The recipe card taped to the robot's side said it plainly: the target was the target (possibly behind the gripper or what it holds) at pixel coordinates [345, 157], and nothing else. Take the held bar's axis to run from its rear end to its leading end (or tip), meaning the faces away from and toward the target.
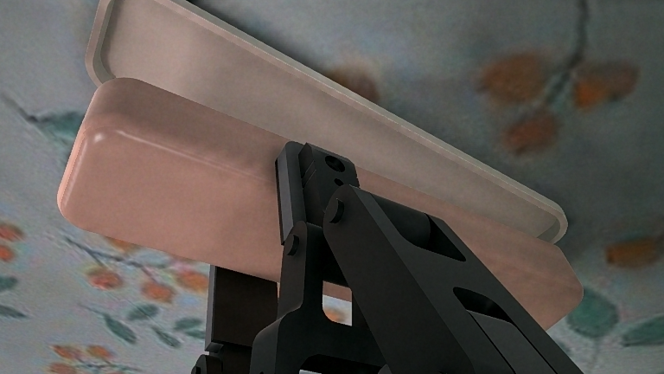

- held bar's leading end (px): [355, 218]
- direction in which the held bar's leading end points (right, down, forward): [-0.12, -0.65, 0.75]
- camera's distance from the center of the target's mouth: 20.6 cm
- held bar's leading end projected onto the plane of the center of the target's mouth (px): [359, 177]

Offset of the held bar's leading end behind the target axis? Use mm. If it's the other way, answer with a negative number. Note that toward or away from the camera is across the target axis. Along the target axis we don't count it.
9.9

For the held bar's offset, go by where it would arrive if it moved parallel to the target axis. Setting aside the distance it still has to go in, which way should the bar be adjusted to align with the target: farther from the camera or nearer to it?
Nearer

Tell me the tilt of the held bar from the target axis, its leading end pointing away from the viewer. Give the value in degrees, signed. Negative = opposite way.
3.6

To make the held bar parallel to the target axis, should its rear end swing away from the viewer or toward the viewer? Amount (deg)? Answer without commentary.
away, 3.6°

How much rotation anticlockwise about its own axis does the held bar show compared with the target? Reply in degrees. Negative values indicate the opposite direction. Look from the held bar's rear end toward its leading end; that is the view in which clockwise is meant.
-1.0

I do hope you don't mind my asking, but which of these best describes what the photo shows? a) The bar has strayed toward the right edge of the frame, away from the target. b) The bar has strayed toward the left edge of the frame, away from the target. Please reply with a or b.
a
